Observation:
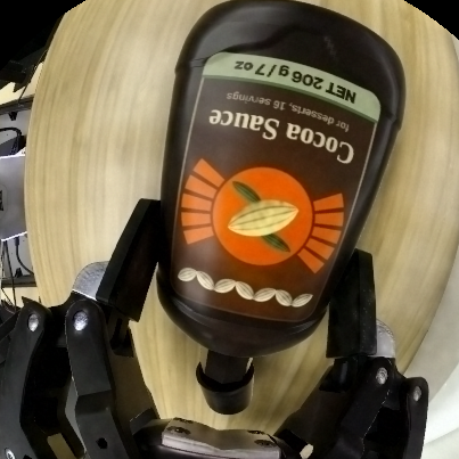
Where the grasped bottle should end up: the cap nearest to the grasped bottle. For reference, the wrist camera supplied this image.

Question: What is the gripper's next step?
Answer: Tilt the grasped bottle's tail end 13.8° to the left and 5.3° away from the viewer, pivoting on its leading end. Then push it straight in.
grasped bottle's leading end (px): (224, 363)
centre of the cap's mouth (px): (224, 369)
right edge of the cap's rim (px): (250, 365)
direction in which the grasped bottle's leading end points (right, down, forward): [-0.21, 0.86, 0.46]
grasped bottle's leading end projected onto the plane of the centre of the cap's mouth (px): (225, 369)
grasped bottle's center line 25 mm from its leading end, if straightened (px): (219, 326)
